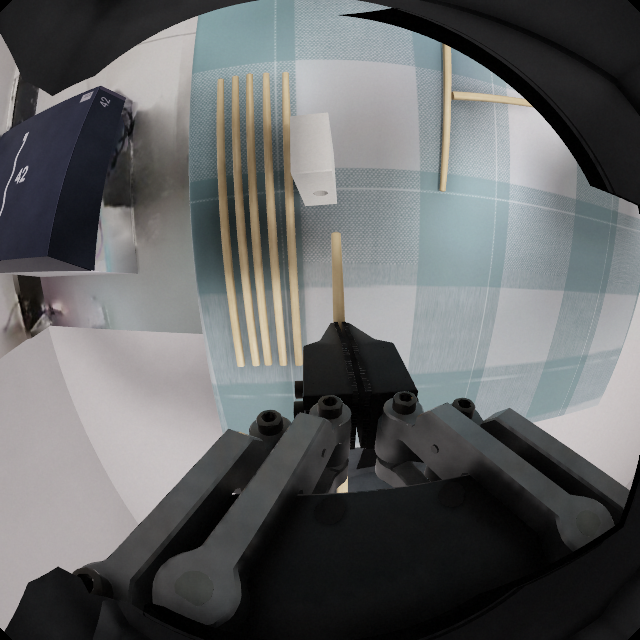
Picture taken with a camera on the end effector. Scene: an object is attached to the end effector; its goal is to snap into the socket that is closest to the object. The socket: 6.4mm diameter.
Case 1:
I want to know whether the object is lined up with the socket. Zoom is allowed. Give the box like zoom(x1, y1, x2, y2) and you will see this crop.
zoom(230, 170, 390, 330)
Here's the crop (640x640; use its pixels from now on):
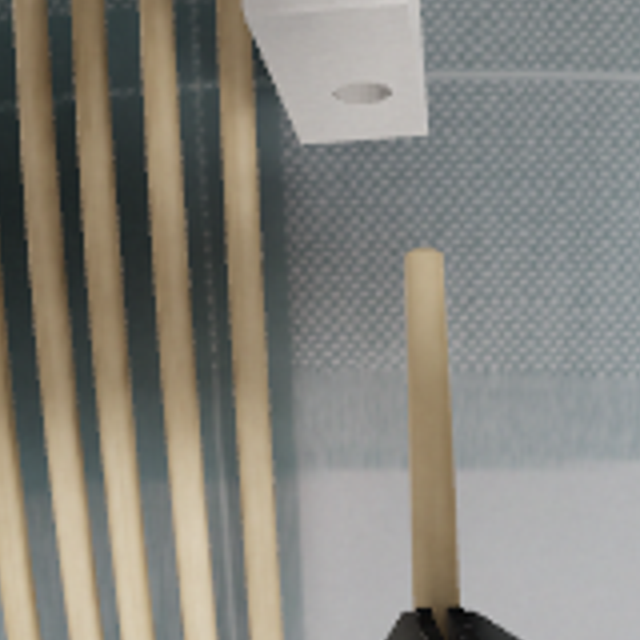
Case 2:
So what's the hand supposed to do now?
Move the object 5.7 mm to the left. Then guide it straight in.
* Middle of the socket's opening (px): [362, 93]
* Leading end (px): [423, 249]
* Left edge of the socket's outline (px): [333, 95]
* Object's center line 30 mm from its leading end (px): [434, 526]
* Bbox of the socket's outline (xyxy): [333, 82, 391, 104]
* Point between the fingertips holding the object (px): [434, 625]
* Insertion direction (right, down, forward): [-0.04, -1.00, -0.01]
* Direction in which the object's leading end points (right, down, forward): [-0.03, -1.00, -0.04]
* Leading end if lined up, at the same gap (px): [370, 252]
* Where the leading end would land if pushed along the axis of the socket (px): [414, 91]
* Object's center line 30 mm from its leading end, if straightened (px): [437, 526]
